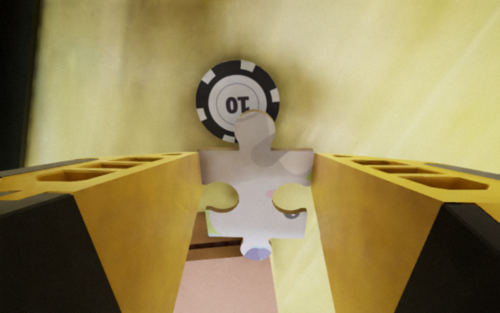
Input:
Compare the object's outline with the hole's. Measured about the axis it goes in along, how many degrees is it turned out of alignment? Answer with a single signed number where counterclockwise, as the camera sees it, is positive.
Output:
-2.3 degrees

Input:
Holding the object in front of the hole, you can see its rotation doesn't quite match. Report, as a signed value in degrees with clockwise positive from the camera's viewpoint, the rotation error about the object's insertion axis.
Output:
+2.3 degrees

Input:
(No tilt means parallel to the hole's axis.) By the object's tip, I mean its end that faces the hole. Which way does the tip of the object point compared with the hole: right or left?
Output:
Left

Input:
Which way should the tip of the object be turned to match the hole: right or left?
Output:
Right

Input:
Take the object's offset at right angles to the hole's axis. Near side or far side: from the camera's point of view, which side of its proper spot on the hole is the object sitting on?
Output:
Near side

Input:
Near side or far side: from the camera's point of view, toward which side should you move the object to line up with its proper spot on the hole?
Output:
Far side

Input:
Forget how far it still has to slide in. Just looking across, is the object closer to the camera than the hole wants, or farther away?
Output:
closer

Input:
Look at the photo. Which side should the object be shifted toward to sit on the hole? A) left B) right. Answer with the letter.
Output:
A

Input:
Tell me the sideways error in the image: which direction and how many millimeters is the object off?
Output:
Right, 20 mm

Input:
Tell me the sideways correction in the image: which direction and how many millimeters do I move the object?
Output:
Left, 20 mm

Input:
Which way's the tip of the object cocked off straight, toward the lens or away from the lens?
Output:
Away

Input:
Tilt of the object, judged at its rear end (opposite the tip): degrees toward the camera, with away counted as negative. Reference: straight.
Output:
1.9°

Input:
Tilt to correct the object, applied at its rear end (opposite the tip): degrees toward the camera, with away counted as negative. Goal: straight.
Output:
-1.9°
